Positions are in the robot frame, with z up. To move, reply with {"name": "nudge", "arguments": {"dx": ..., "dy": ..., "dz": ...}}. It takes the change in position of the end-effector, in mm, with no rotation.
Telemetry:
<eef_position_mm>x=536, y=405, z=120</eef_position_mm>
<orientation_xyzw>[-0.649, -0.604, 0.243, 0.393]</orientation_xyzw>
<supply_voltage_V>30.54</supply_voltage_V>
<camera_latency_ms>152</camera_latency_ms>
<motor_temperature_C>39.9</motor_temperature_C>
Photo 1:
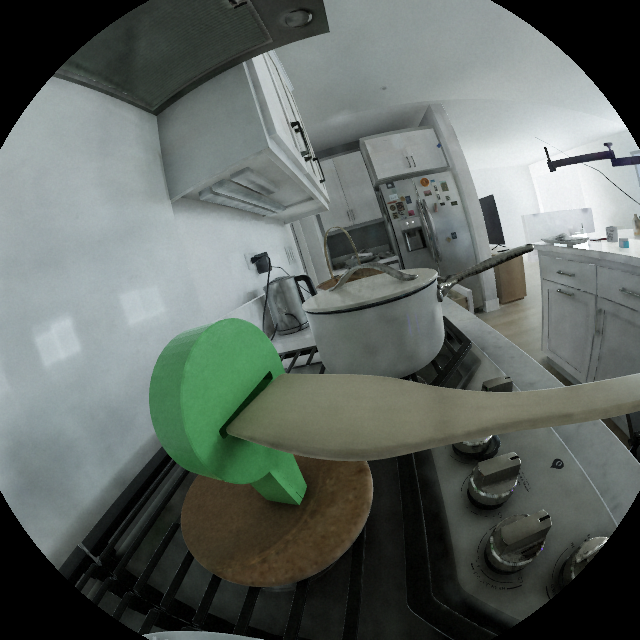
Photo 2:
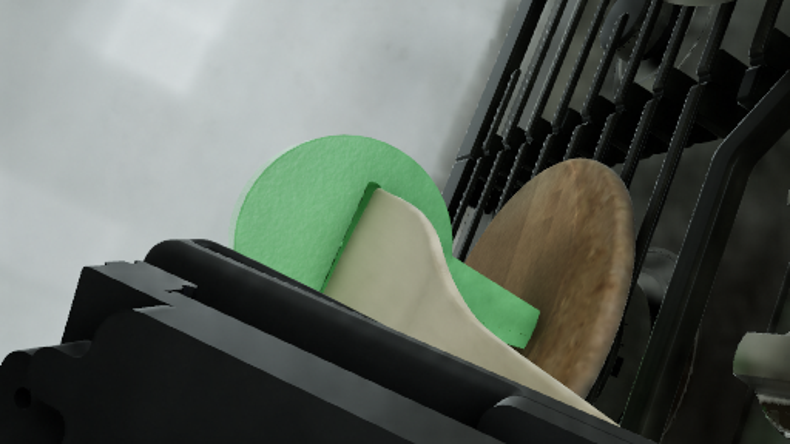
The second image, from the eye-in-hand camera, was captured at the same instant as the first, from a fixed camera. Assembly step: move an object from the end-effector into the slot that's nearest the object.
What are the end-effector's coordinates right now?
x=536, y=405, z=120
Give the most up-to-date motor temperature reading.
39.9 C
